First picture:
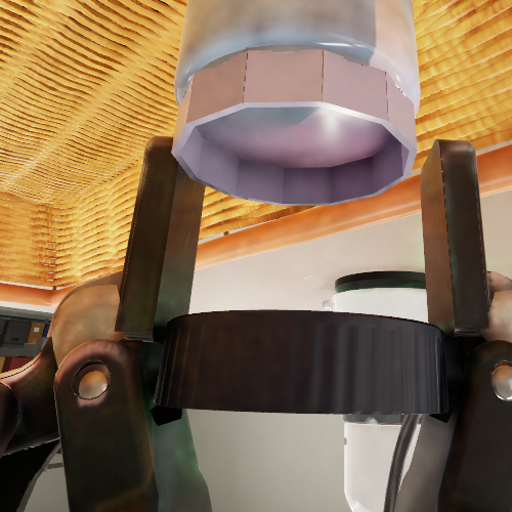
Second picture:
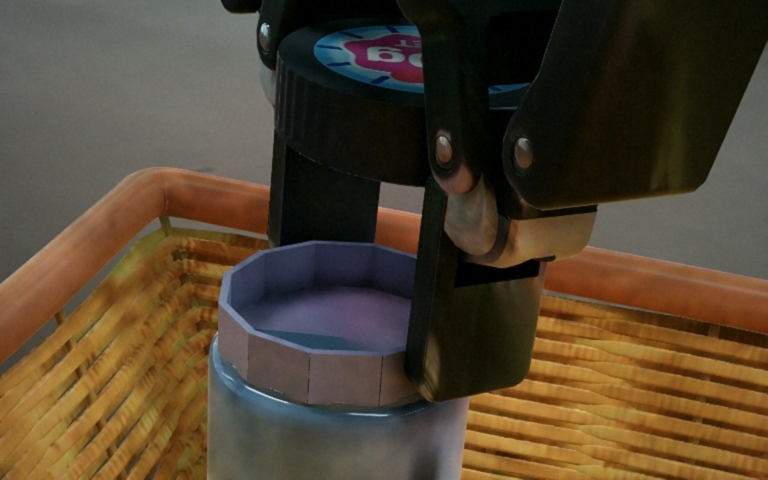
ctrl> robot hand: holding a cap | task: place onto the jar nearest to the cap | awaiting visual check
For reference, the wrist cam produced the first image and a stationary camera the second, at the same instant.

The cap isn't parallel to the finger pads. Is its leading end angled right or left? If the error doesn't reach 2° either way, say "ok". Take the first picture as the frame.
ok

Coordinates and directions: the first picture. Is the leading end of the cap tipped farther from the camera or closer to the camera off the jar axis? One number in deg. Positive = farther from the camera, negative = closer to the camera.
0

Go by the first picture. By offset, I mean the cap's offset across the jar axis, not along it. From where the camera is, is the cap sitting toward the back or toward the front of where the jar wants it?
back

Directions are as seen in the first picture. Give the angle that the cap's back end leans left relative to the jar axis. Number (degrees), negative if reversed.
1

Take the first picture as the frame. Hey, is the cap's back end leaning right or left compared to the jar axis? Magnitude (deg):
left, 1°
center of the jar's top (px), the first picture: (297, 165)
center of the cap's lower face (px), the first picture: (307, 329)
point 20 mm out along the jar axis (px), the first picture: (292, 270)
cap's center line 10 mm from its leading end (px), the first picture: (304, 385)
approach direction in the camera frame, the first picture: [0.00, -0.91, 0.42]
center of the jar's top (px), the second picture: (345, 292)
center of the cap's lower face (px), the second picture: (420, 131)
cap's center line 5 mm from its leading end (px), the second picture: (422, 105)
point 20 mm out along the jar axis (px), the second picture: (351, 189)
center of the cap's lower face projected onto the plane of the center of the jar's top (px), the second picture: (407, 274)
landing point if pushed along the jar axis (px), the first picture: (311, 193)

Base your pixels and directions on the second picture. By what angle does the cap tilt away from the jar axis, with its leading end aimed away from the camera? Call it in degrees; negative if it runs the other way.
1
